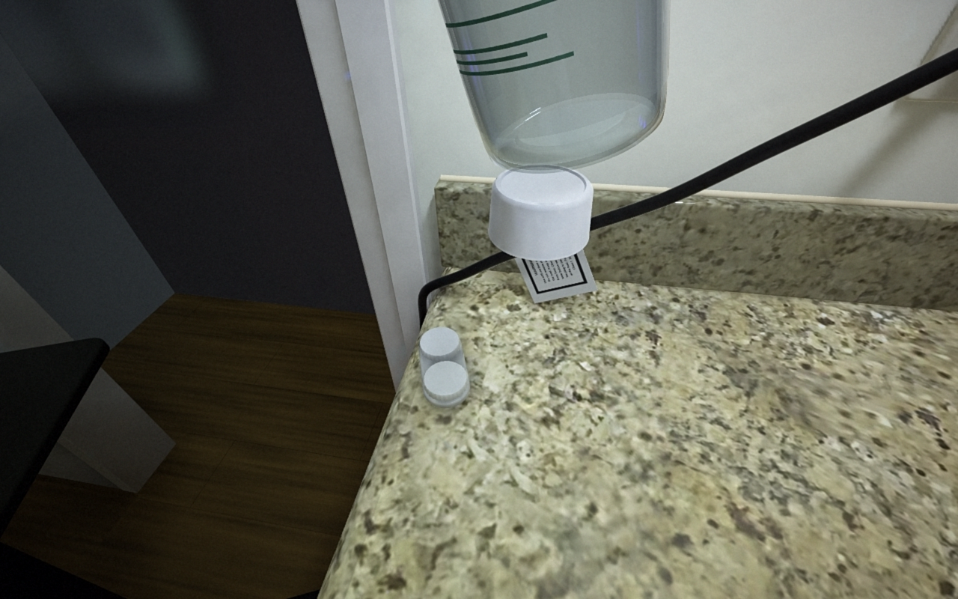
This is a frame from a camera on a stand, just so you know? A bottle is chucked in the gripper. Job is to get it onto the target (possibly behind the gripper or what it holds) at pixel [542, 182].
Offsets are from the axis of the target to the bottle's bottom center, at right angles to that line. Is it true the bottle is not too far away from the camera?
No
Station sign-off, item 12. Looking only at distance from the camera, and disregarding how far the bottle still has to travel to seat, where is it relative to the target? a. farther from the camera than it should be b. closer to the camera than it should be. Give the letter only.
a
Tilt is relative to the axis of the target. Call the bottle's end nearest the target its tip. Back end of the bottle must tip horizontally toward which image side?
Right
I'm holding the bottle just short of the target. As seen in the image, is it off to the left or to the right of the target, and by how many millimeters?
To the right, 7 mm
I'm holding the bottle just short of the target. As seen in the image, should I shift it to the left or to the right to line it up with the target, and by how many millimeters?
To the left, 7 mm
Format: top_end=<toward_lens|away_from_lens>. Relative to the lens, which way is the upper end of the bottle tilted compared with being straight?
top_end=toward_lens
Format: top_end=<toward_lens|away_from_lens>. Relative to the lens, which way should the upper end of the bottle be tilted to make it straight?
top_end=away_from_lens
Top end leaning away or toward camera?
toward
